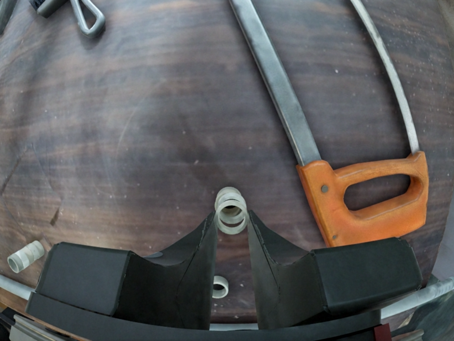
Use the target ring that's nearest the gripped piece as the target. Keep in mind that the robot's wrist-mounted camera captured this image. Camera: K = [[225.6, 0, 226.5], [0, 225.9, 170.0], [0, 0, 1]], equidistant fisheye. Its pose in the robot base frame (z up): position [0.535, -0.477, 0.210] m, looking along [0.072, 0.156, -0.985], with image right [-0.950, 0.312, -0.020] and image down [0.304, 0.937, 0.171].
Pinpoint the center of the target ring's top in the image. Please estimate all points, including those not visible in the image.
(231, 210)

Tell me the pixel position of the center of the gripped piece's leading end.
(231, 215)

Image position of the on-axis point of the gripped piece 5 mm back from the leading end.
(231, 216)

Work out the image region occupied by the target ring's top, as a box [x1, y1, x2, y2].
[217, 196, 246, 224]

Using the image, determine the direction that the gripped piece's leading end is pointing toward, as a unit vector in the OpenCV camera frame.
[0.04, -0.02, 1.00]

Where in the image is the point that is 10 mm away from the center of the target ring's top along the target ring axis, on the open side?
(231, 215)

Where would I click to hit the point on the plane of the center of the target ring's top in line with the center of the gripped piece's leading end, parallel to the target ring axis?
(231, 211)

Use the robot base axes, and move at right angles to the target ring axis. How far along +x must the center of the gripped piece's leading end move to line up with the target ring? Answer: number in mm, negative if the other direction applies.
0

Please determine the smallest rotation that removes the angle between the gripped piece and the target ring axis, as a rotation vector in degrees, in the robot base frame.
[-9, 2, 0]

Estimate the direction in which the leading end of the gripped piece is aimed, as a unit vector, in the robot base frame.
[0.03, 0.16, -0.99]

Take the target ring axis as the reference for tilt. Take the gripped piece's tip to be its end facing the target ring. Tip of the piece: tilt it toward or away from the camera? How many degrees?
Toward, 9°

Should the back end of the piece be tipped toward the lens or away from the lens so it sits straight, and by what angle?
Away from the lens, 9°

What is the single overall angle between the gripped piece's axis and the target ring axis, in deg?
9
